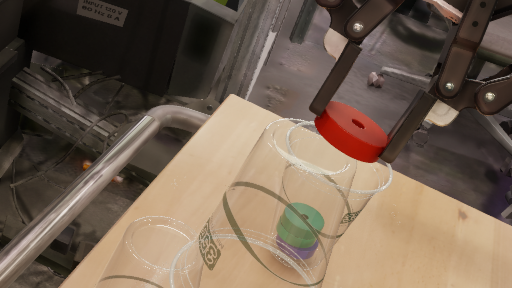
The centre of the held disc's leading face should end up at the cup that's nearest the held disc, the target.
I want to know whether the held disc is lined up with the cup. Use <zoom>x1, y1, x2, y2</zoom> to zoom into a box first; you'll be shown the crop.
<zoom>230, 50, 440, 260</zoom>
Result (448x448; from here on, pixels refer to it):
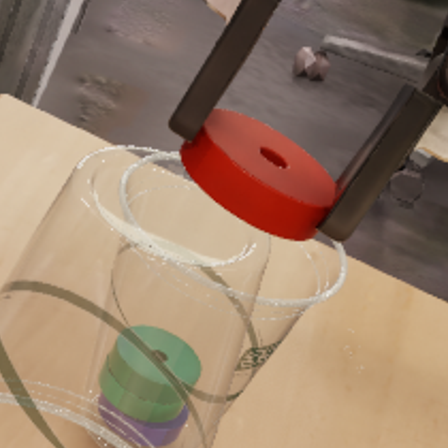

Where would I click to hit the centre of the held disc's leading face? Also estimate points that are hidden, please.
(247, 191)

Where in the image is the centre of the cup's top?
(170, 214)

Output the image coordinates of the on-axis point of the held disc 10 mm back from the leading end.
(270, 156)

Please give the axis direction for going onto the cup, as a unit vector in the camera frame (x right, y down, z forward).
[-0.32, 0.79, 0.52]

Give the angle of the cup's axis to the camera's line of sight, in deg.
60

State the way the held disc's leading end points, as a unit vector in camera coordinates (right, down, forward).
[-0.48, 0.78, 0.41]

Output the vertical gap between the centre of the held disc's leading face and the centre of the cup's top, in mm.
20

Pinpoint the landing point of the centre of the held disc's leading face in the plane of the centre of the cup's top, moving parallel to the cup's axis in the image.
(215, 257)

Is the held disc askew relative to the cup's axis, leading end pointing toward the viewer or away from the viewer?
Toward

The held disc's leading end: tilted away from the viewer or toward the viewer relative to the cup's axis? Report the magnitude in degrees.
8° toward

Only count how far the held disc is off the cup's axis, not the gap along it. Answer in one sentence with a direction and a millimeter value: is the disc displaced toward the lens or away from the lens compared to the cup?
It is displaced 9 mm toward the lens.

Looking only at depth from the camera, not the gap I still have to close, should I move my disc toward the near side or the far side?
Toward the far side.

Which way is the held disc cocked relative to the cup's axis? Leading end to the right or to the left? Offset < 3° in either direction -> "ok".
Left
